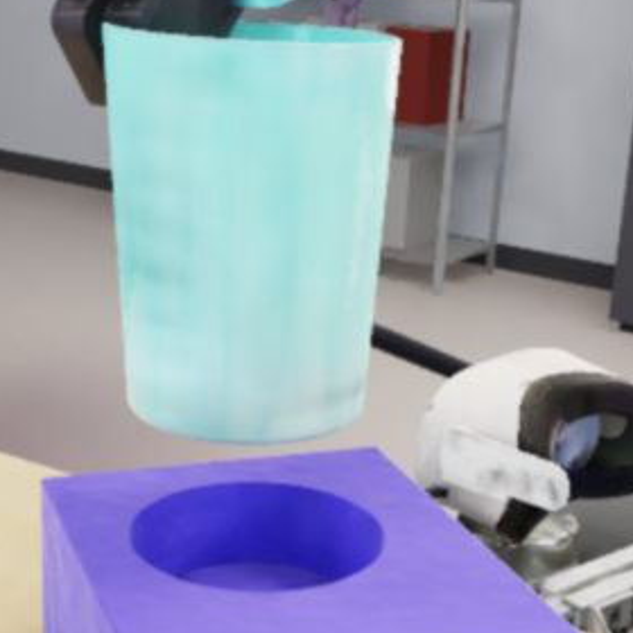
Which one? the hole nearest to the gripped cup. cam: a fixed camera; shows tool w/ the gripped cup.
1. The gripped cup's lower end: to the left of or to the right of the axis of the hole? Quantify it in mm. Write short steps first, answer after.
Leading end at (246, 404), hole at (258, 532)
Gap along the axis ≈ 24.1 mm
Pushed straight in, it lands at (241, 526)
Its miss has a component of 16.6 px to the left
Scale that way ≈ 5.45 px/mm
Offset = 16.6 / 5.45 = 3.0 mm
Answer: 3.0 mm left

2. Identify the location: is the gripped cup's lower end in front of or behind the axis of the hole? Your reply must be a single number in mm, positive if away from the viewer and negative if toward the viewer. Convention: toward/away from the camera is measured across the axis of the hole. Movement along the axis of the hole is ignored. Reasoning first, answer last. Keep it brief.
Leading end at (246, 404), hole at (258, 532)
Gap along the axis ≈ 24.1 mm
Pushed straight in, it lands at (241, 526)
Its miss has a component of 4.9 px away from the viewer
Scale that way ≈ 2.31 px/mm
Offset = 4.9 / 2.31 = 2.1 mm
Answer: 2.1

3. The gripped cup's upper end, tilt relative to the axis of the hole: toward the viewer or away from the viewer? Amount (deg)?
0 degrees

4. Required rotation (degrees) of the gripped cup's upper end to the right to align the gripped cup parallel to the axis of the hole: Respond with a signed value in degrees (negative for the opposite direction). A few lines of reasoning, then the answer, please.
Leading end at (246, 404)
50 mm back along its center line: (256, 124)
If it were straight, that would be at (257, 123)
The difference has a component of 1.0 px to the left
At about 6.0 px/mm, that's 1.0 / 6.0 = 0.2 mm
Its upper end leans asin(0.2 / 50) = 0° that way
Answer: 0
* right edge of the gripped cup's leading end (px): (363, 408)
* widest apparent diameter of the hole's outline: 256 px
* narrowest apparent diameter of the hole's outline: 109 px
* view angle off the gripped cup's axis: 70 degrees
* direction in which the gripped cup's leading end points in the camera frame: [-0.07, 0.95, 0.32]
